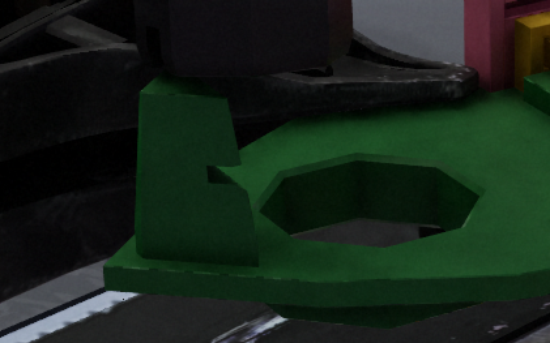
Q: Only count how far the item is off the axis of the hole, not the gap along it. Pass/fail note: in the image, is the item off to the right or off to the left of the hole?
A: Off to the left

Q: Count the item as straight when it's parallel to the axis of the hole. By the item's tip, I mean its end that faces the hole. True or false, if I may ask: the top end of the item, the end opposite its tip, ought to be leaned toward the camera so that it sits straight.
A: True

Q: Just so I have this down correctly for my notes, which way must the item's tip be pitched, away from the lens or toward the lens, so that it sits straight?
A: Away

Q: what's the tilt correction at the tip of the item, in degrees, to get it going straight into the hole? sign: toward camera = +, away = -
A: -11°

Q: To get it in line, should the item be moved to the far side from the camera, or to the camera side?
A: To the far side from the camera, 13.3 mm.

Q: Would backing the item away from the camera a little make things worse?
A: No
